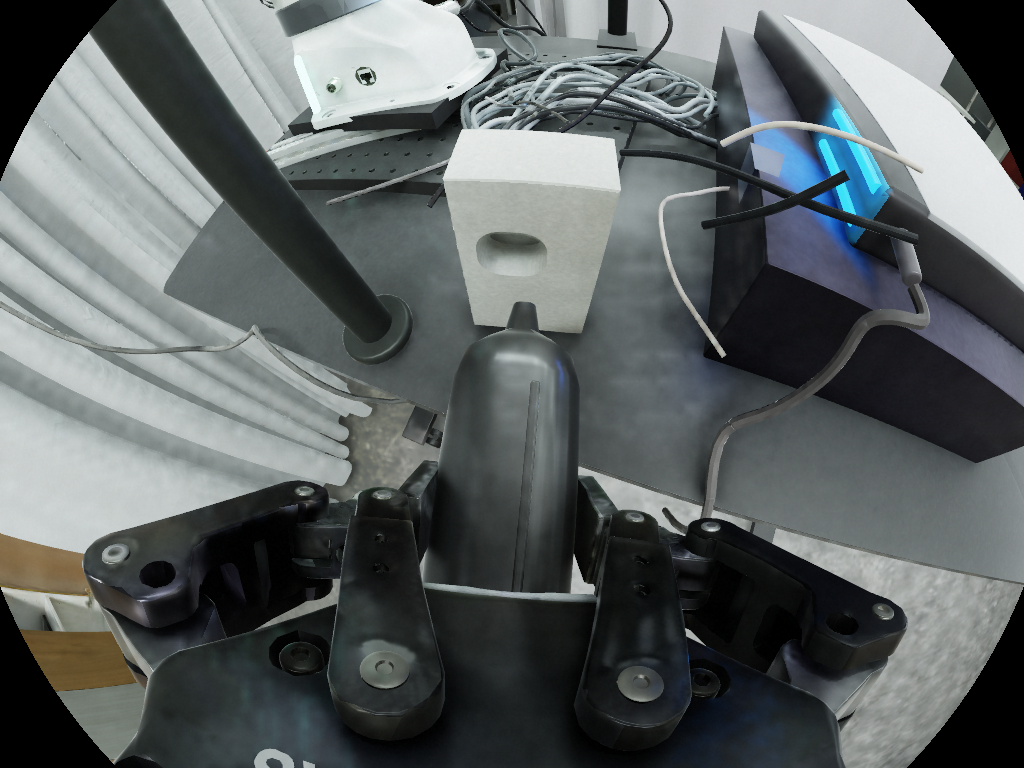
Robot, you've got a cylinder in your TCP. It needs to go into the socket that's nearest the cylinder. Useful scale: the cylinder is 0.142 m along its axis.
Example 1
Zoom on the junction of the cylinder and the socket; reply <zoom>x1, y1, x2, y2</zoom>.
<zoom>230, 90, 740, 600</zoom>
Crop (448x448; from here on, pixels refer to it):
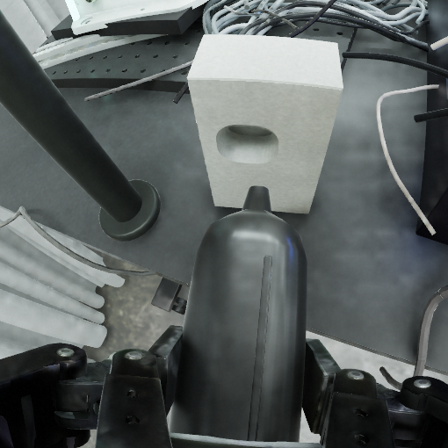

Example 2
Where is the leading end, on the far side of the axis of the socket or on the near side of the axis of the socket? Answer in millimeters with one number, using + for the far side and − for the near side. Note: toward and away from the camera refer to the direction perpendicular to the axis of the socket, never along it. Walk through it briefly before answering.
Leading end at (258, 191), socket at (247, 145)
Gap along the axis ≈ 29.0 mm
Pushed straight in, it lands at (264, 144)
Its miss has a component of 3.2 px to the near side
Scale that way ≈ 1.23 px/mm
Offset = 3.2 / 1.23 = 2.6 mm
Answer: -2.6

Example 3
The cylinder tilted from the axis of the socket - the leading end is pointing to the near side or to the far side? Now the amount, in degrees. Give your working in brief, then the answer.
If it were straight, the cylinder would be seen about 58° from end-on
It's seen about 55° from end-on
Its tail end leans 58 - 55 = 3° to the near side, so its leading end points to the far side
Answer: Far side, 3°

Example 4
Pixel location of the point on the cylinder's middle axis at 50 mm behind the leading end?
(248, 294)

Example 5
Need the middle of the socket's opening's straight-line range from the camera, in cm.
17.6 cm

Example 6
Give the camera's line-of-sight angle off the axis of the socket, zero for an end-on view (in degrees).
50°

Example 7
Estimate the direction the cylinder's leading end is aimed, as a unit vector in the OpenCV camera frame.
[0.09, -0.91, 0.39]

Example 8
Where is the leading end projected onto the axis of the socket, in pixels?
(240, 192)

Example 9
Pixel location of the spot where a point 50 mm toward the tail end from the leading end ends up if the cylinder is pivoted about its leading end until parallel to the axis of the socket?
(246, 295)

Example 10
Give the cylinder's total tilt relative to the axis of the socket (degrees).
3°
